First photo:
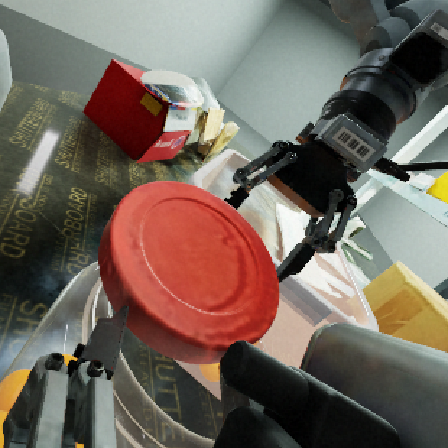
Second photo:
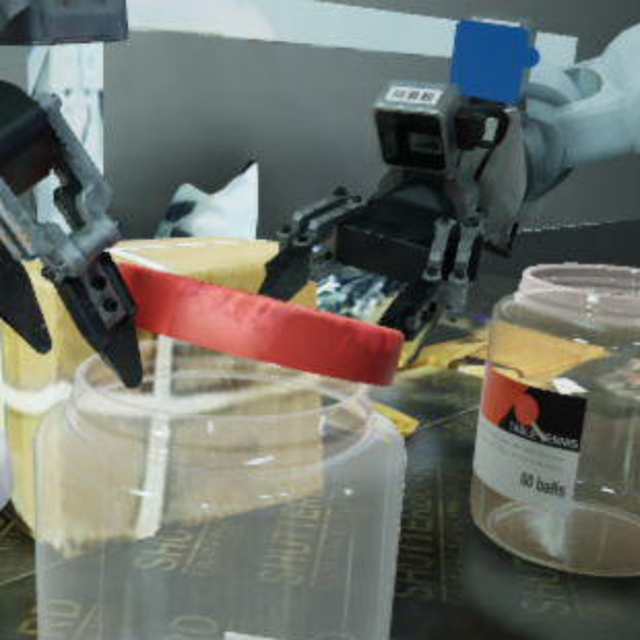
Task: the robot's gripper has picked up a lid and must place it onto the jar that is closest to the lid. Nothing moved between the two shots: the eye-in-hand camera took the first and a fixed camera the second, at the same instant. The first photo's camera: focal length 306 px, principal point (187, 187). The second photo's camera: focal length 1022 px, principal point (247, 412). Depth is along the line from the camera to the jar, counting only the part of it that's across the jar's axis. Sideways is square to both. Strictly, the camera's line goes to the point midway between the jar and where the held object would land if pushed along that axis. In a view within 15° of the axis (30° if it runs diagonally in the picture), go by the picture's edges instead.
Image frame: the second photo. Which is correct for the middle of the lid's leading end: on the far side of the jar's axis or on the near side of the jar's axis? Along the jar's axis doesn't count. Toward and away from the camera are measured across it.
Near side
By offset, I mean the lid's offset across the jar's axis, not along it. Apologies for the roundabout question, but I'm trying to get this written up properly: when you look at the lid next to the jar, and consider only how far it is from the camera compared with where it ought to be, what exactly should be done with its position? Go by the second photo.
Move it farther from the camera
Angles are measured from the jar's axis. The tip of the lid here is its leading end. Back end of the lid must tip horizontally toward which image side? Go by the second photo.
Left
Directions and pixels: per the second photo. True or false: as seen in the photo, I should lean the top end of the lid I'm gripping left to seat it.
True
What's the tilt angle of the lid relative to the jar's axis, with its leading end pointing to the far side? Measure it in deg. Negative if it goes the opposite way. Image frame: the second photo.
-11
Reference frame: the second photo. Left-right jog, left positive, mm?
11 mm
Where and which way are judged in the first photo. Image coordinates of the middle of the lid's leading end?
(187, 265)
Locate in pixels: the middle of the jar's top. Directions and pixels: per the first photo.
(197, 326)
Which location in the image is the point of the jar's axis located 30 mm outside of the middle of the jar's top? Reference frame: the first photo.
(224, 299)
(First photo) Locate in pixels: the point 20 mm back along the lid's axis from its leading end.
(201, 250)
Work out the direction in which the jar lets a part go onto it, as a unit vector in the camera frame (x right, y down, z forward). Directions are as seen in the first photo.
[-0.58, 0.74, 0.34]
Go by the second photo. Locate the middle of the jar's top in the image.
(223, 372)
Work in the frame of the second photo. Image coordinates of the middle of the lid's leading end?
(248, 347)
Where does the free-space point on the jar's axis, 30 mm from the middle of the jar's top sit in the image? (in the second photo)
(225, 310)
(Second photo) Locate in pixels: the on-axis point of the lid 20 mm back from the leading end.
(259, 302)
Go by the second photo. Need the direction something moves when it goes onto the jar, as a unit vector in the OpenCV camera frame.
[-0.04, 0.95, 0.31]
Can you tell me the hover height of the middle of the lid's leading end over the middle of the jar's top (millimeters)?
21 mm
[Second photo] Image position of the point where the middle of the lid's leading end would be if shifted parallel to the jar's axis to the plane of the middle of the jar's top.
(246, 394)
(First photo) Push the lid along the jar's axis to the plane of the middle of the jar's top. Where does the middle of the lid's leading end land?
(171, 284)
